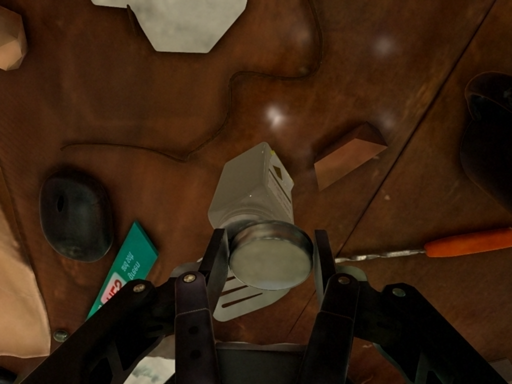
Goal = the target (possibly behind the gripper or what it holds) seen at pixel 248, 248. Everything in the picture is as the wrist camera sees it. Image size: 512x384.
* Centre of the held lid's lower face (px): [271, 249]
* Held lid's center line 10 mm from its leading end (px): [270, 264]
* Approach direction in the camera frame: [0.06, -0.48, 0.88]
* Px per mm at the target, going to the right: 1.8
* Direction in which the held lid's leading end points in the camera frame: [0.06, -0.63, 0.78]
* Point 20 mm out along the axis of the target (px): [244, 273]
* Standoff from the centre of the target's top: 6.8 mm
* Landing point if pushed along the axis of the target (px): [271, 241]
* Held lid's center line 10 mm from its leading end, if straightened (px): [270, 262]
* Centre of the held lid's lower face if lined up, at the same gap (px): [247, 256]
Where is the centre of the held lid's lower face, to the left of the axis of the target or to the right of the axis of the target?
Right
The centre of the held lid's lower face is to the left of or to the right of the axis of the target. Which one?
Right
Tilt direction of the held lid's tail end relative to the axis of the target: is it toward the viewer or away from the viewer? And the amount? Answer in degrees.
10 deg away
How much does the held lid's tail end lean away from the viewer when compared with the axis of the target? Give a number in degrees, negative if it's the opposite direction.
10
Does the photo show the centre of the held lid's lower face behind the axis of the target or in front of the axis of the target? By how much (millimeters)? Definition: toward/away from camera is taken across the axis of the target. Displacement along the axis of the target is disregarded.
6.2 mm in front
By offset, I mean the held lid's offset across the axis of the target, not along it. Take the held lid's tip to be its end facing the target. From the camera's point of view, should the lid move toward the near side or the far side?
Toward the far side.
